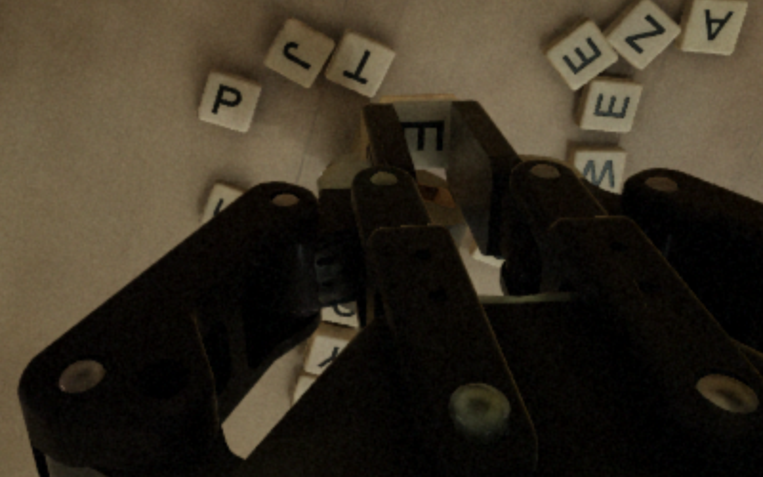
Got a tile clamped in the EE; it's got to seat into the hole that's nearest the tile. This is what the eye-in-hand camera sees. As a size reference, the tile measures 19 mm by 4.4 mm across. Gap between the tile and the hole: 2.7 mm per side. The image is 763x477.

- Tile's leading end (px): (416, 167)
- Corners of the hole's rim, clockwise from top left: (354, 168), (438, 188), (446, 204), (357, 184)
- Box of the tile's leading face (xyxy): [378, 162, 454, 171]
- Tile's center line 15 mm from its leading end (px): (418, 112)
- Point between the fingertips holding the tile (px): (417, 137)
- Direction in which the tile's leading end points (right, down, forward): [0.04, 0.93, 0.36]
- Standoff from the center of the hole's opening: 10.6 mm
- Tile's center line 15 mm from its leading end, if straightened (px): (435, 113)
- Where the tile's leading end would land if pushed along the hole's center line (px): (404, 203)

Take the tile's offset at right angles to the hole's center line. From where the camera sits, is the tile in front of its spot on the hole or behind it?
in front

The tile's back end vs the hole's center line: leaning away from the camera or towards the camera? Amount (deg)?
Towards, 7°

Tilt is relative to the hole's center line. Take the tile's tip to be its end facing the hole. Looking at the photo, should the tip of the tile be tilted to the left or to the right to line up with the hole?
To the left.
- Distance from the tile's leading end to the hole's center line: 10.5 mm
